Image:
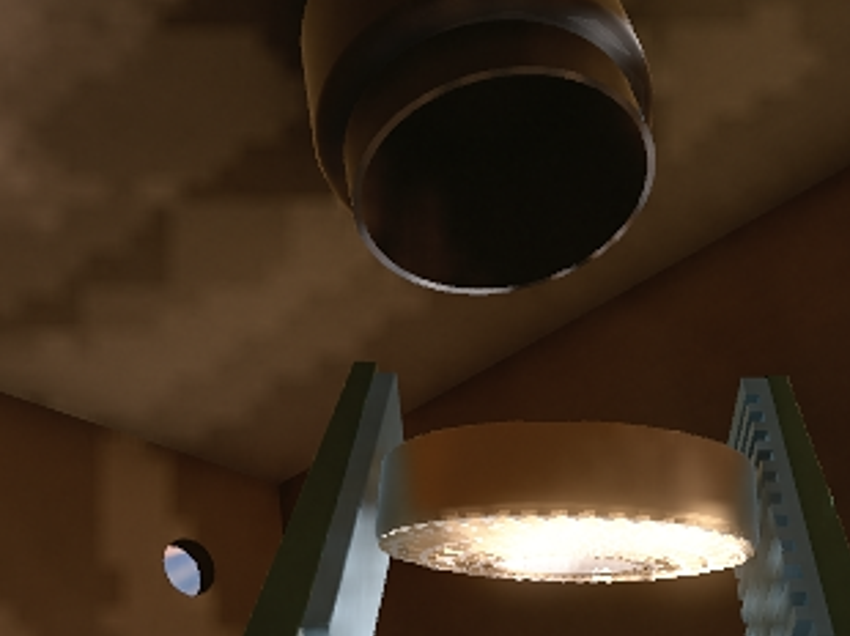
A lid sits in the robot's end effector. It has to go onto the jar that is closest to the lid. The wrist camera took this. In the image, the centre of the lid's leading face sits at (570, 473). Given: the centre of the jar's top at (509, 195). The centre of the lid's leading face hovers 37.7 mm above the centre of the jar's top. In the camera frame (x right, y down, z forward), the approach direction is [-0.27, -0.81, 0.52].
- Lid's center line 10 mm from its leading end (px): (568, 540)
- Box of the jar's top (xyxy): [351, 67, 656, 292]
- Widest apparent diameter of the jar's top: 310 px
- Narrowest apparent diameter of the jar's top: 220 px
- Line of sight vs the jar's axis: 46 degrees
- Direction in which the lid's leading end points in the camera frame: [0.01, -0.93, 0.36]
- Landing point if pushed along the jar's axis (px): (516, 282)
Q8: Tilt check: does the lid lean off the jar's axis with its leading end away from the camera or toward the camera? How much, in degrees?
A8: Toward, 11 degrees
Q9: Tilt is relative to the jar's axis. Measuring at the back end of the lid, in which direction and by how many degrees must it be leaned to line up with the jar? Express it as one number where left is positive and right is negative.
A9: -17°
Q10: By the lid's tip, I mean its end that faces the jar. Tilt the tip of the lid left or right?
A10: Left
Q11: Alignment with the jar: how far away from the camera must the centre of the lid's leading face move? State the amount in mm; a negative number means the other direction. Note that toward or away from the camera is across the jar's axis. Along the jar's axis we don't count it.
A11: -21
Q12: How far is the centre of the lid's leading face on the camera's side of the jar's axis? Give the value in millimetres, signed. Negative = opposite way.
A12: -21
